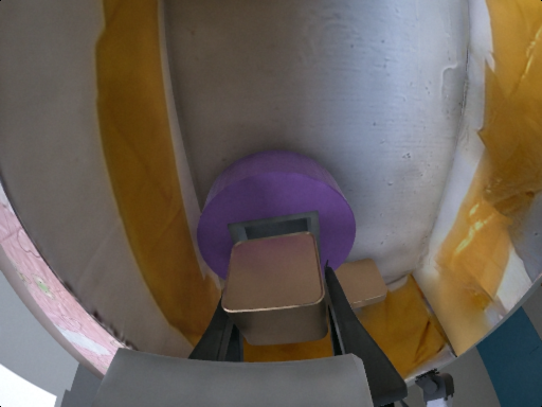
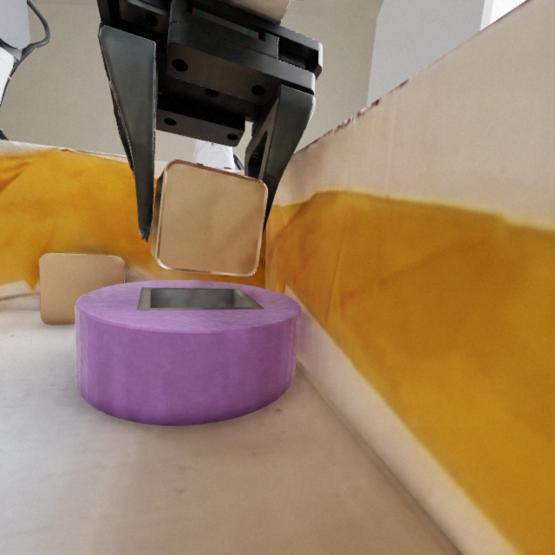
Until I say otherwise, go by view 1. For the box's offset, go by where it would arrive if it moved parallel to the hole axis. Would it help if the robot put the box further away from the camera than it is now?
Yes

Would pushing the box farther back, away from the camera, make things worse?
No

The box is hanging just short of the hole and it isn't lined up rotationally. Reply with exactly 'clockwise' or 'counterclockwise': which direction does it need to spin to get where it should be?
clockwise

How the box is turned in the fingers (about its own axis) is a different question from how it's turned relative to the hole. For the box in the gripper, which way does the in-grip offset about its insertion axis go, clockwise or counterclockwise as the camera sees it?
counterclockwise

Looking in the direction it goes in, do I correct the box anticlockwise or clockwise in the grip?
clockwise

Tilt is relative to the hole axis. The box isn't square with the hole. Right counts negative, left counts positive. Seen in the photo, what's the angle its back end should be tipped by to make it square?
-4°

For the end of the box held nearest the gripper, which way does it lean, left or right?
left

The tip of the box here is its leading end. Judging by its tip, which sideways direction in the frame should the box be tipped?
Left
